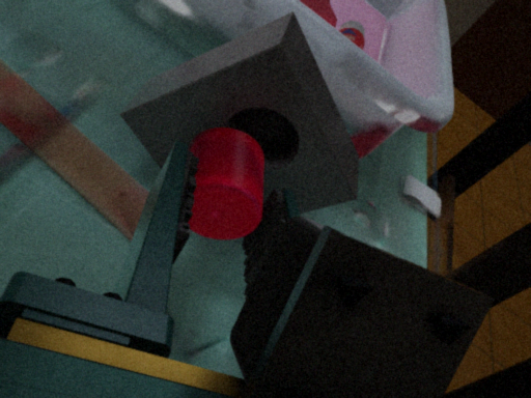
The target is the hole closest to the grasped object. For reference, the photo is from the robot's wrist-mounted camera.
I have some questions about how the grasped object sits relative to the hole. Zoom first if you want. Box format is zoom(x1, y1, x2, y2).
zoom(110, 40, 360, 290)
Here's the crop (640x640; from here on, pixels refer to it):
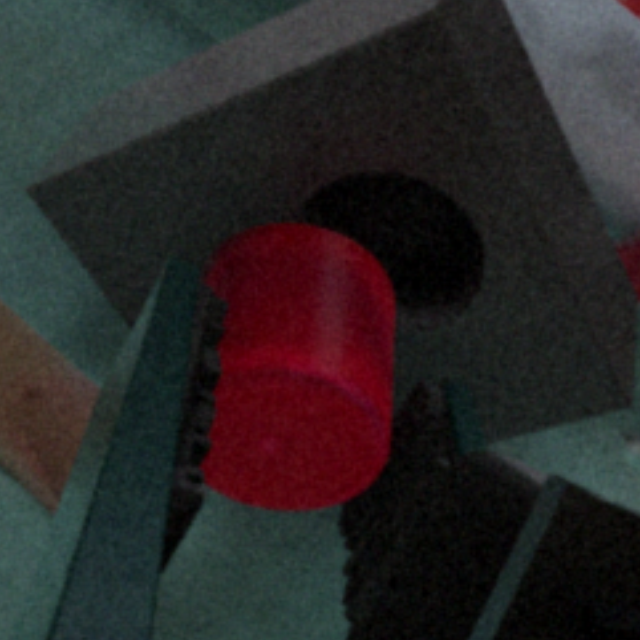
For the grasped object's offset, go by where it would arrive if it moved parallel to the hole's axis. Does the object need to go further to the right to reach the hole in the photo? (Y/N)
Y
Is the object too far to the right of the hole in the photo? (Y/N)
N
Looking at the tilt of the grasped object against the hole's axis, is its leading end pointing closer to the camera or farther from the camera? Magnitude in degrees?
3° closer
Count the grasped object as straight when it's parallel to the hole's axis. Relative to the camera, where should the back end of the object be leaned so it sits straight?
Toward the camera
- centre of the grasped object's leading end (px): (297, 298)
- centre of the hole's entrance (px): (386, 257)
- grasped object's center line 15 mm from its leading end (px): (285, 371)
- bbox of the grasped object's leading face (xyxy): [199, 221, 395, 367]
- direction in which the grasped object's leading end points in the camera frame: [0.05, -0.73, 0.68]
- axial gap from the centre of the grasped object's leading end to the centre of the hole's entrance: 16 mm
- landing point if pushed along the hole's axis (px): (322, 241)
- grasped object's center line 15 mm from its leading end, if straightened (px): (270, 362)
